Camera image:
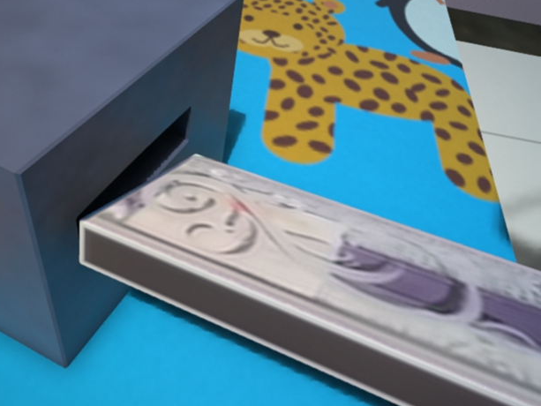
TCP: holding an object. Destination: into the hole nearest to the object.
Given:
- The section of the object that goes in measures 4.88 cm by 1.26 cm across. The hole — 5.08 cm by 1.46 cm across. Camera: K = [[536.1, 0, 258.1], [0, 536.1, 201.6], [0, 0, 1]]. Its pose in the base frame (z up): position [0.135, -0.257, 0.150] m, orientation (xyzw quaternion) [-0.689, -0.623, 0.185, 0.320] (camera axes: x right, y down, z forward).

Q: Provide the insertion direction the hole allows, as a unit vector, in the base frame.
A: [-0.57, -0.82, 0.00]

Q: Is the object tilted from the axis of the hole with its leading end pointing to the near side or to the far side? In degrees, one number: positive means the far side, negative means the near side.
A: 6

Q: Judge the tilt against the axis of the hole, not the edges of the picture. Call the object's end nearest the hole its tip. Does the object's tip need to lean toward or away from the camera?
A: It needs to lean toward the camera.

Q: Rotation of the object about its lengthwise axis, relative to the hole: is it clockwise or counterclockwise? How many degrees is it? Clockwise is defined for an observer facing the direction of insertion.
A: Clockwise, 18 deg

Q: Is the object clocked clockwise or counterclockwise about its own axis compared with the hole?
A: Clockwise

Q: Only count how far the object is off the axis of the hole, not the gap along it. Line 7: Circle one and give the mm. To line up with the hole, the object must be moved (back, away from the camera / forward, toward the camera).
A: Back, away from the camera, 5 mm

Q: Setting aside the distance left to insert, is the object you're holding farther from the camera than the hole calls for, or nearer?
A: Nearer

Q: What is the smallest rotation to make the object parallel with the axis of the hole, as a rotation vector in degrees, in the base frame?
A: [-6, 4, 1]

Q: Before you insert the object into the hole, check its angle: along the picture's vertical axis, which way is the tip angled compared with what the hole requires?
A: Down

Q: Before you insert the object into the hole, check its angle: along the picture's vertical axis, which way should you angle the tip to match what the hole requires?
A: Up
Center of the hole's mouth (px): (140, 173)
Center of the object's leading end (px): (144, 201)
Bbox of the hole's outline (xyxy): [75, 104, 191, 255]
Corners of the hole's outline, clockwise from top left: (75, 216), (191, 104), (188, 142), (81, 255)
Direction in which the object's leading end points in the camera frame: [-0.90, -0.32, 0.30]
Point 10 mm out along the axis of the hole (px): (173, 189)
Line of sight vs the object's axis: 61 deg
